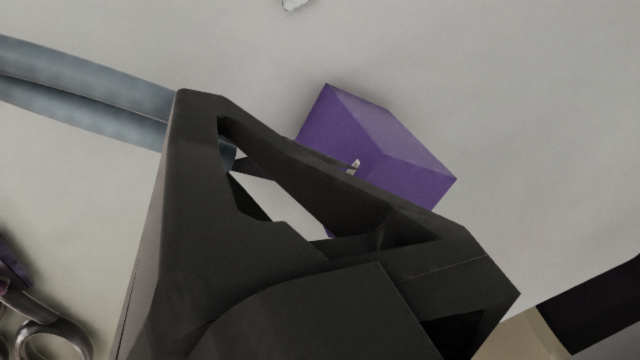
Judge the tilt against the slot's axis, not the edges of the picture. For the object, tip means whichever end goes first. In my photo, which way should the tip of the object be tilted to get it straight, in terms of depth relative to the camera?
Away from the camera
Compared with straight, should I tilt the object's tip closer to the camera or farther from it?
Farther from the camera.
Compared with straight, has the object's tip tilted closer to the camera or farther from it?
Closer to the camera.
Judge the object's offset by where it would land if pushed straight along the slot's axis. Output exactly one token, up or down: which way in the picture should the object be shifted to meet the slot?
up
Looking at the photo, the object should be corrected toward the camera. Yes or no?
No
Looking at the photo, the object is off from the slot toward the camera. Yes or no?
Yes
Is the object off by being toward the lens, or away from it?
Toward the lens, 10.5 mm.
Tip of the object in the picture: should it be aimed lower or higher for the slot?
higher
